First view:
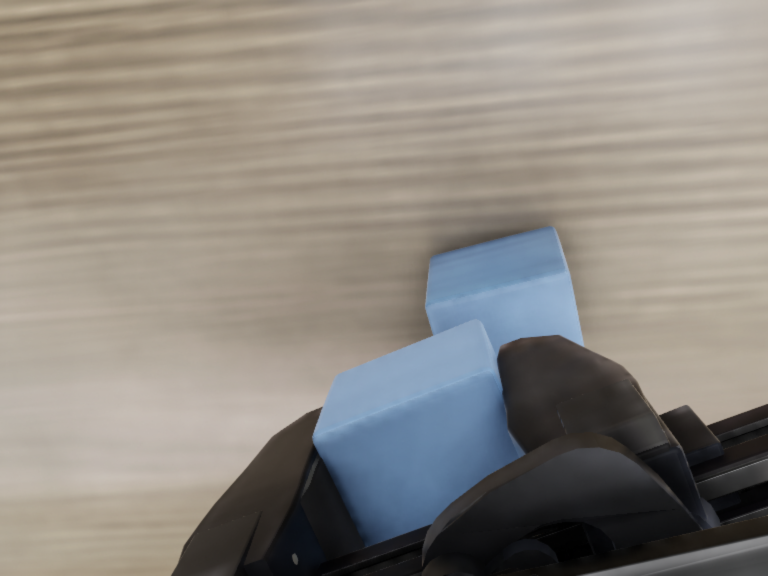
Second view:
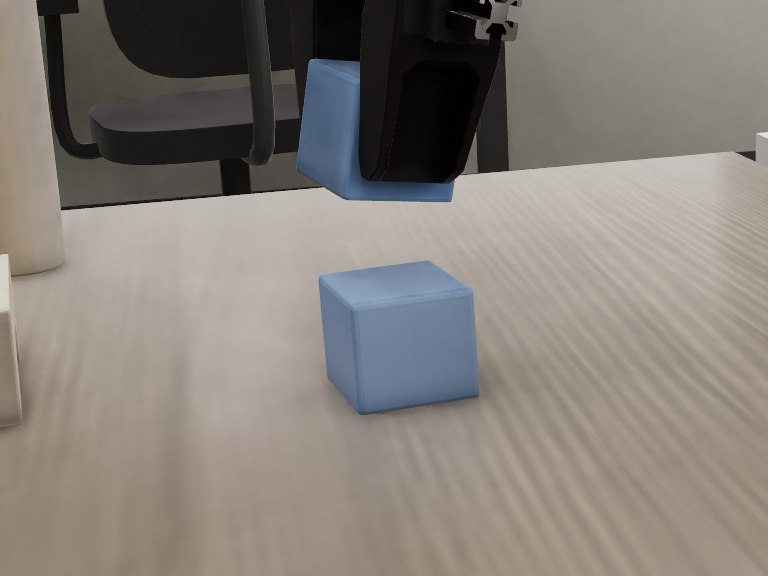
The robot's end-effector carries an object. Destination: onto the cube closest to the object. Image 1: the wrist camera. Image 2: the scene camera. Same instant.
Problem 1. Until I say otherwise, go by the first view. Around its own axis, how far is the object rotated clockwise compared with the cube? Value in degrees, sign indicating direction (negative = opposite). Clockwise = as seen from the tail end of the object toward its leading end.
-9
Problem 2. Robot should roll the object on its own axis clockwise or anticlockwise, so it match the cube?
clockwise
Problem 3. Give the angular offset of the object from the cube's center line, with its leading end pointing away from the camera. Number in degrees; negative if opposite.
11
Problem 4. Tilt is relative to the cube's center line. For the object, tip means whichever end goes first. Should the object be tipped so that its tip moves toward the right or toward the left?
Its tip should move toward the right.
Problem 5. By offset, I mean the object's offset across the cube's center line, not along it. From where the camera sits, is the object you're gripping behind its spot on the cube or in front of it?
Behind
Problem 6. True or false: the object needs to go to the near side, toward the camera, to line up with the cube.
True
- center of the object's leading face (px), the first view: (435, 413)
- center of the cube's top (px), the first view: (510, 350)
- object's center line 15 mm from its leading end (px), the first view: (434, 449)
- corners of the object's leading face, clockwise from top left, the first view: (331, 375), (479, 315), (538, 451), (394, 505)
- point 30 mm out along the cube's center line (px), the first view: (523, 435)
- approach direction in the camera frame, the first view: [0.08, -0.40, 0.91]
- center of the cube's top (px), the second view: (393, 280)
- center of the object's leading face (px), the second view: (372, 186)
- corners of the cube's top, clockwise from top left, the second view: (316, 273), (431, 258), (474, 287), (350, 304)
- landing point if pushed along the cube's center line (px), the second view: (377, 264)
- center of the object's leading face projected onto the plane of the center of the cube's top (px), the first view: (436, 362)
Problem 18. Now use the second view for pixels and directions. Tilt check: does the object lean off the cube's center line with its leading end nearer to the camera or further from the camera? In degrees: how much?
1 degree further
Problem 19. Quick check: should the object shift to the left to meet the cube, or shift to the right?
It should shift to the right.
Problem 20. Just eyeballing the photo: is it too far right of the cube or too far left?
It's too far left.
